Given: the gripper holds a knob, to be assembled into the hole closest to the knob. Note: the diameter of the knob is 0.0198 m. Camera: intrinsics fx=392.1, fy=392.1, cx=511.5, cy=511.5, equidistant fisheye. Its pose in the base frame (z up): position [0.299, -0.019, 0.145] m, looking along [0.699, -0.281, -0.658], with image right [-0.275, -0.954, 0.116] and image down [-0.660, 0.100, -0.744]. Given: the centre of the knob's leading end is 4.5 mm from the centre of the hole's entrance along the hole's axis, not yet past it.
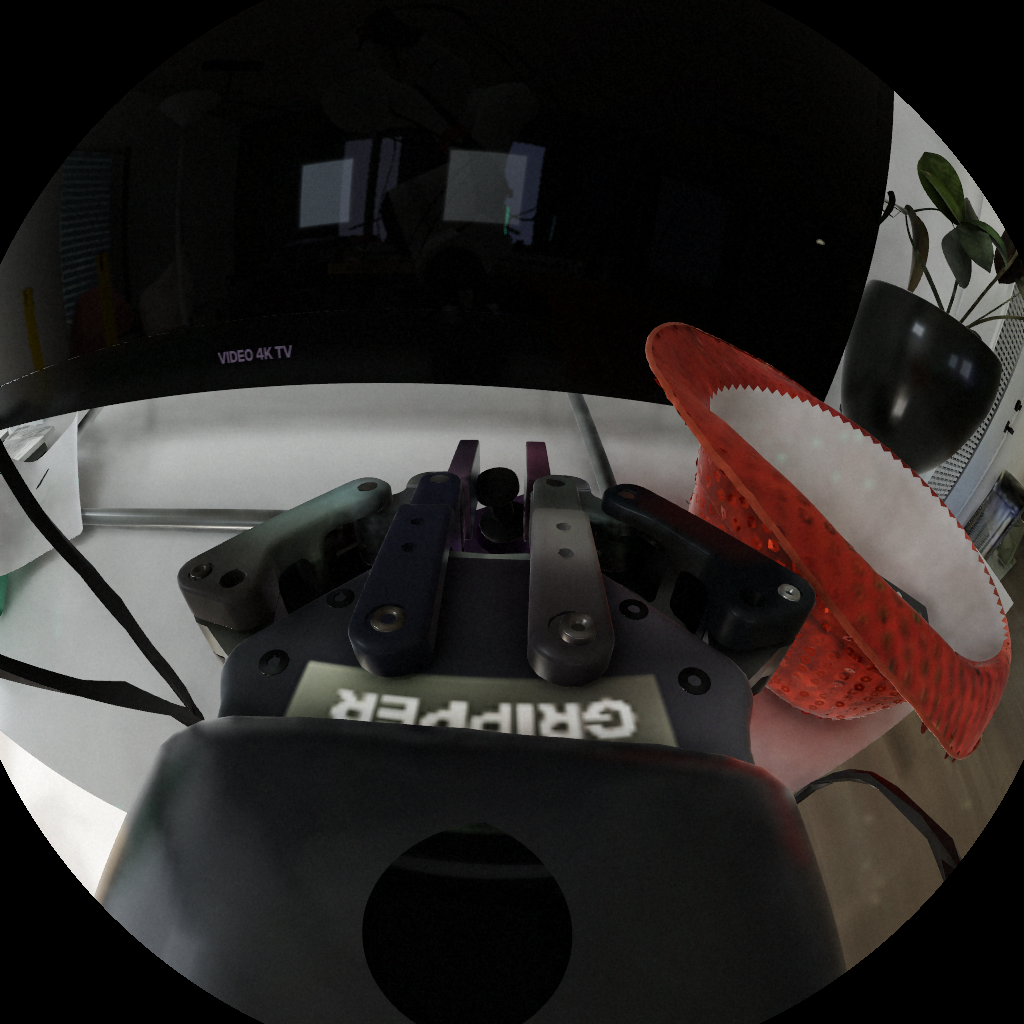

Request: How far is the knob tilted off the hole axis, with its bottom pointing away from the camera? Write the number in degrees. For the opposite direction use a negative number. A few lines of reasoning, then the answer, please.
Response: Bottom at (506, 523)
20 mm back along its center line: (496, 485)
If it were straight, that would be at (512, 482)
The difference has a component of 3.2 px closer to the camera
At about 1.74 px/mm, that's 3.2 / 1.74 = 1.8 mm
Its top leans asin(1.8 / 20) = 5° that way, so its bottom points farther from the camera
=> 5
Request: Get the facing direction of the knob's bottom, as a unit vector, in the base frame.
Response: [-0.01, -0.29, -0.96]
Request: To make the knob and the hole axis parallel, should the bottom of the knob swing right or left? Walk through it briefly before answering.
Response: Bottom at (506, 523)
20 mm back along its center line: (496, 485)
If it were straight, that would be at (512, 482)
The difference has a component of 15.6 px left
At about 2.87 px/mm, that's 15.6 / 2.87 = 5.4 mm
Its top leans asin(5.4 / 20) = 16° that way, so its bottom points right
=> left
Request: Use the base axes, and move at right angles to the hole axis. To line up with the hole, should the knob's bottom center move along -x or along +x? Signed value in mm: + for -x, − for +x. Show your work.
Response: Move right ≈ -0.2 mm, along [-0.36, -0.93, 0.00]
Move farther from the camera ≈ -1.7 mm, along [0.93, -0.36, 0.00]
x: -0.2 × -0.36 + -1.7 × 0.93 = -1.5 mm
=> 1.5
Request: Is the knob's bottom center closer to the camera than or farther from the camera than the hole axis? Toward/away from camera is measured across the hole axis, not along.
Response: farther
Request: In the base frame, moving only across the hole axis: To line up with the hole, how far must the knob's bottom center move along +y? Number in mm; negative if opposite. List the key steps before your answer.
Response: Move right ≈ -0.2 mm, along [-0.36, -0.93, 0.00]
Move farther from the camera ≈ -1.7 mm, along [0.93, -0.36, 0.00]
y: -0.2 × -0.93 + -1.7 × -0.36 = 0.8 mm
=> 0.8
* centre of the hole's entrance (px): (503, 535)
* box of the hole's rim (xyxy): [476, 516, 531, 556]
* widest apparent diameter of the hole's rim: 56 px
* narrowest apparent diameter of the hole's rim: 39 px
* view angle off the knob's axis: 44°
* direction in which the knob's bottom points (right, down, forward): [0.17, 0.69, 0.70]
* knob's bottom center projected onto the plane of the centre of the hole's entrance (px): (504, 532)
